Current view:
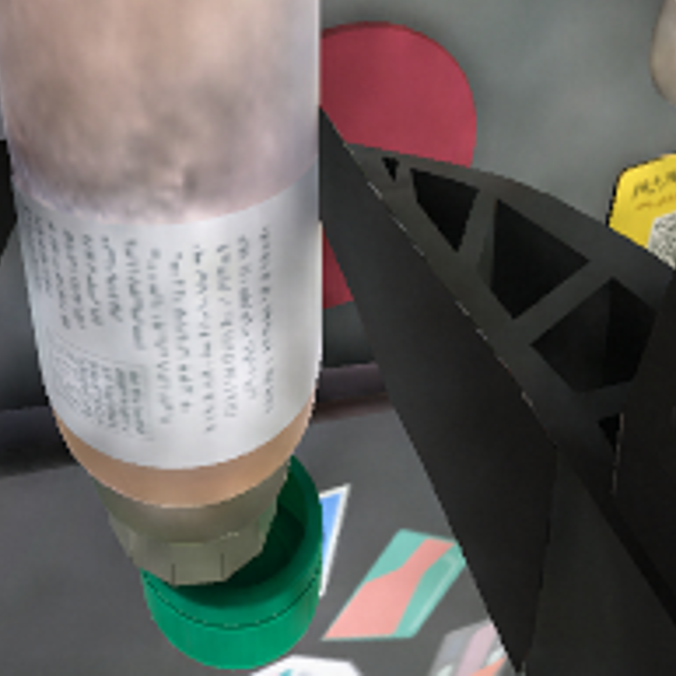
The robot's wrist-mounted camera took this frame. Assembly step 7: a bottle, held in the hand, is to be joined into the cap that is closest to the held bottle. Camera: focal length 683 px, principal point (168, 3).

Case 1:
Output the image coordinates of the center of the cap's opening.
(226, 505)
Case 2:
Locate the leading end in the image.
(191, 493)
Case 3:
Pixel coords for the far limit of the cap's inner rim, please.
(219, 437)
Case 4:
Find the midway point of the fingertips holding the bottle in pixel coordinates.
(163, 129)
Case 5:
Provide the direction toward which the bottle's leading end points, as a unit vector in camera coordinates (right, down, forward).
[0.07, 0.95, 0.29]
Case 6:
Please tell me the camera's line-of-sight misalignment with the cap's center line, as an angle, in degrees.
40°
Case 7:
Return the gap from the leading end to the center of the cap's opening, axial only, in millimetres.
6.6 mm
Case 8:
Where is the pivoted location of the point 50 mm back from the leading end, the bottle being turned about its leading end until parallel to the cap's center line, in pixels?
(174, 285)
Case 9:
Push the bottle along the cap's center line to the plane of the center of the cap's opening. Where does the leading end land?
(194, 519)
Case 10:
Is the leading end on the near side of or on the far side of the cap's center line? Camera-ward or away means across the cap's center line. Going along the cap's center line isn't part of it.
Near side
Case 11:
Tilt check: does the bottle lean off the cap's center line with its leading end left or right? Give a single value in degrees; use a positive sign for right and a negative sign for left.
0
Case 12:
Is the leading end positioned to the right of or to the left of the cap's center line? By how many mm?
Left, 7.1 mm
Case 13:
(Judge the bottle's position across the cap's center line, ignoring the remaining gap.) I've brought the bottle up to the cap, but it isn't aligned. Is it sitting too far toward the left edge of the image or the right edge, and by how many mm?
The left edge, 7.1 mm
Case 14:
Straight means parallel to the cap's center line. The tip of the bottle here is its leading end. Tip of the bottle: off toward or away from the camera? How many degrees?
Away, 4°
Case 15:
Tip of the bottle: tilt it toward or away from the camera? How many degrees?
Toward, 4°
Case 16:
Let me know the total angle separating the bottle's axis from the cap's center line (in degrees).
4°
